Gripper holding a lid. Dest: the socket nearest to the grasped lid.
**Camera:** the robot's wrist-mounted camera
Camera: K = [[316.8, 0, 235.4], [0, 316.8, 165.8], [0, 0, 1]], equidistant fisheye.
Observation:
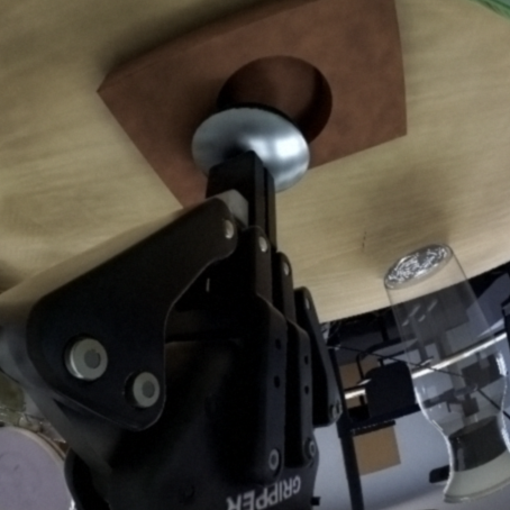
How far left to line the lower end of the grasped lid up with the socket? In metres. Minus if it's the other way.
-0.0137

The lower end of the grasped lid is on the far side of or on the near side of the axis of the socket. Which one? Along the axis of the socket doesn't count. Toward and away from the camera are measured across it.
Far side

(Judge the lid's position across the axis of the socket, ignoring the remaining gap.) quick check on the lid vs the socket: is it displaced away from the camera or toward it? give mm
away from the camera, 10.3 mm

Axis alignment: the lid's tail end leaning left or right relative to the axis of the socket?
Left

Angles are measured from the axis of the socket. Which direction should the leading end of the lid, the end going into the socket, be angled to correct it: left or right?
left

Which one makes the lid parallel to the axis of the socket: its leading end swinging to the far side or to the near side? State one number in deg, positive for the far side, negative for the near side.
1
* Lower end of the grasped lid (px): (252, 144)
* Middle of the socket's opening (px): (275, 110)
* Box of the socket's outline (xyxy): [216, 55, 332, 156]
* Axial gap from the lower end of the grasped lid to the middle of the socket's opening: 0.0060 m
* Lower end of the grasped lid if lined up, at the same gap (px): (278, 118)
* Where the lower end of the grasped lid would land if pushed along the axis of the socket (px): (250, 136)
